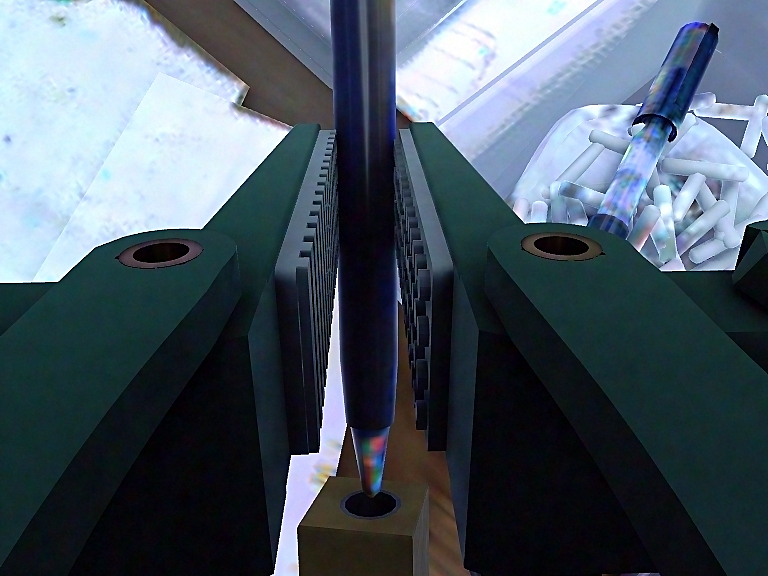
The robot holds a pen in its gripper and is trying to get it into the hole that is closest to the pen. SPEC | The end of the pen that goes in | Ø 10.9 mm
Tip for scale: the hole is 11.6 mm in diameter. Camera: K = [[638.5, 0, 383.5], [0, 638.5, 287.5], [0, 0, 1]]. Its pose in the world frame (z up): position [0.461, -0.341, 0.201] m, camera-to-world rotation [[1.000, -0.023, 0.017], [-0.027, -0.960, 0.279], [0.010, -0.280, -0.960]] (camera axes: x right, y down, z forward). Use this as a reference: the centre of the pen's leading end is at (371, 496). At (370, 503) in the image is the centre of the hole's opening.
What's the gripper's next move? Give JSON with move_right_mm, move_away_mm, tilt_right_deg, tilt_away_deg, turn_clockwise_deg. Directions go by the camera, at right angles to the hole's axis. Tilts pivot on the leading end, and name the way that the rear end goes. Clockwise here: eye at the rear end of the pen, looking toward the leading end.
{"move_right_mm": -0.2, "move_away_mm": 1.7, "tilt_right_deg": 0, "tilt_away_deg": 4, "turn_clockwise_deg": 0}
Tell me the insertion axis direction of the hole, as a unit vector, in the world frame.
[0.00, -0.90, -0.43]
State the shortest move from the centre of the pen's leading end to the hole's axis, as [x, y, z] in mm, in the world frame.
[-0.3, 0.7, -1.6]
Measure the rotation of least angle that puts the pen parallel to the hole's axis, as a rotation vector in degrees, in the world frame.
[-4, 0, 0]
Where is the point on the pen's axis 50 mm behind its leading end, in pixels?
(367, 275)
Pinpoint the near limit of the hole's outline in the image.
(370, 517)
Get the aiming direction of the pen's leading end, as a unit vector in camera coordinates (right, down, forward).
[0.01, 0.97, 0.24]
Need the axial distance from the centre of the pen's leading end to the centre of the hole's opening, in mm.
2.5 mm
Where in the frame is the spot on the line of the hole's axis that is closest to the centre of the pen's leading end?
(370, 493)
